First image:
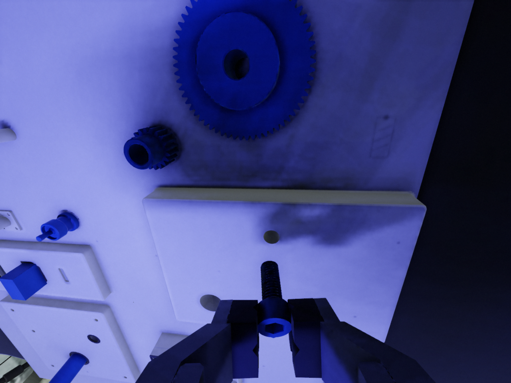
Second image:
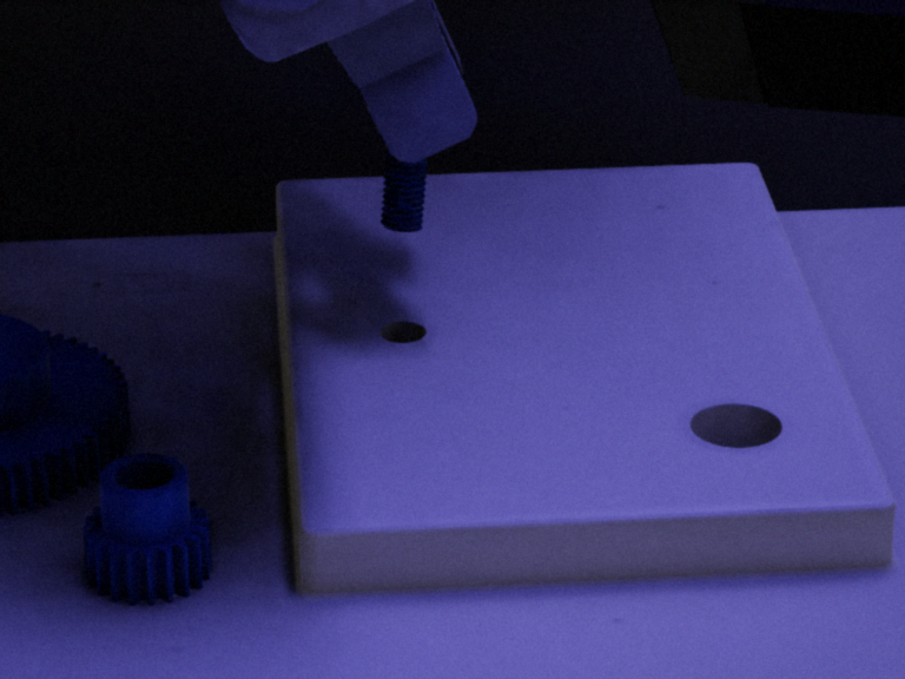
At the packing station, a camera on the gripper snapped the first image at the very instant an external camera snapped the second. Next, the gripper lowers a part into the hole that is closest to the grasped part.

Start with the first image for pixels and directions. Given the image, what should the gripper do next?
Tilt the part's tail end 9 deg left and 5 deg towards the camera, pivoting on its leading end. Shift the part 0.6 mm left. Then guide it straight in.
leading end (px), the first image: (269, 266)
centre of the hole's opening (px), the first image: (271, 237)
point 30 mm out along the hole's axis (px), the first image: (266, 277)
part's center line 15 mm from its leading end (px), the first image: (271, 295)
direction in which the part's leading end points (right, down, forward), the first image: [0.00, -0.50, 0.87]
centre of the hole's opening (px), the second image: (402, 331)
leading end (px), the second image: (401, 226)
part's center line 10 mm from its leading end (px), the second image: (405, 176)
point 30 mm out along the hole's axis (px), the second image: (400, 192)
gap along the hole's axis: 22.6 mm
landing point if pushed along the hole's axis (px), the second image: (402, 330)
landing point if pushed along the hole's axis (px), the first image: (272, 237)
